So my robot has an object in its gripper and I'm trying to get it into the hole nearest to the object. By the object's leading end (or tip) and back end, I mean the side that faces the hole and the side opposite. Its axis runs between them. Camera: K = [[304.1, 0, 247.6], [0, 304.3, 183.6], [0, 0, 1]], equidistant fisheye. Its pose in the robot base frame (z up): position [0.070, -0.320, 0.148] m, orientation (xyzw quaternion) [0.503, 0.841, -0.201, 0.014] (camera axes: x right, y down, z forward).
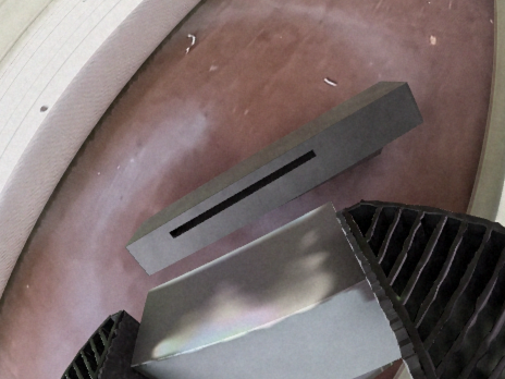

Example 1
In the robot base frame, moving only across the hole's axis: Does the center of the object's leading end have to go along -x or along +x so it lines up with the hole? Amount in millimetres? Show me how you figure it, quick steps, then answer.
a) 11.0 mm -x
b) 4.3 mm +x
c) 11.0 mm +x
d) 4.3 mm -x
Move right ≈ 0.1 mm, along [-0.38, 0.88, -0.29]
Move farther from the camera ≈ -5.2 mm, along [0.81, 0.16, -0.57]
x: 0.1 × -0.38 + -5.2 × 0.81 = -4.3 mm
Final answer: d
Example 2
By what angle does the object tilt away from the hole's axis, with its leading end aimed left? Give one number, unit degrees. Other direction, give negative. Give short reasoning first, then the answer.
Leading end at [230, 254]
20 mm back along its center line: [228, 316]
If it were straight, that would be at [223, 306]
The difference has a component of 5.9 px right
At about 4.92 px/mm, that's 5.9 / 4.92 = 1.2 mm
Its back end leans asin(1.2 / 20) = 3° that way, so its leading end points left
Final answer: 3
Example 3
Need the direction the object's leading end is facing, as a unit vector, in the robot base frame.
[-0.54, -0.52, -0.66]
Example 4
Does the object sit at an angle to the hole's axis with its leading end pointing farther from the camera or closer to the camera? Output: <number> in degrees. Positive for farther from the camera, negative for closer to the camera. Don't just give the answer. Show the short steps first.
If it were straight, the object would be seen about 32° from end-on
It's seen about 41° from end-on
Its back end leans 41 - 32 = 9° farther from the camera, so its leading end points closer to the camera
Final answer: -9
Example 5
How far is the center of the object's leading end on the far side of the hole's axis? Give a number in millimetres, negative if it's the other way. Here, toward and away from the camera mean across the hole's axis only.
5.2
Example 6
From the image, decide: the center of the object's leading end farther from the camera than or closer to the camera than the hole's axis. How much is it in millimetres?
farther, 5.2 mm
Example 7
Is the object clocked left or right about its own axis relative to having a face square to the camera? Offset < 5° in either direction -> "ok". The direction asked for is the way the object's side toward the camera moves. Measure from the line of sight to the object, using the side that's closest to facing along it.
left
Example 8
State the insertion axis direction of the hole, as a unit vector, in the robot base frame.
[-0.45, -0.45, -0.77]
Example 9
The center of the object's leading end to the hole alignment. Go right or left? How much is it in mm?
right, 0.1 mm
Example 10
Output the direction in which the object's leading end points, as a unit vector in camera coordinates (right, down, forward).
[-0.02, -0.46, 0.89]
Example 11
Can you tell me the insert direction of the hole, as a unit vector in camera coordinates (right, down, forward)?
[0.02, -0.32, 0.95]
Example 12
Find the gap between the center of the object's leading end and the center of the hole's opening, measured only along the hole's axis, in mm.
27.6 mm
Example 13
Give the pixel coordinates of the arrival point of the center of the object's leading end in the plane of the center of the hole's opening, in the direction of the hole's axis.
[236, 211]
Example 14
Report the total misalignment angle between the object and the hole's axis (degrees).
9°
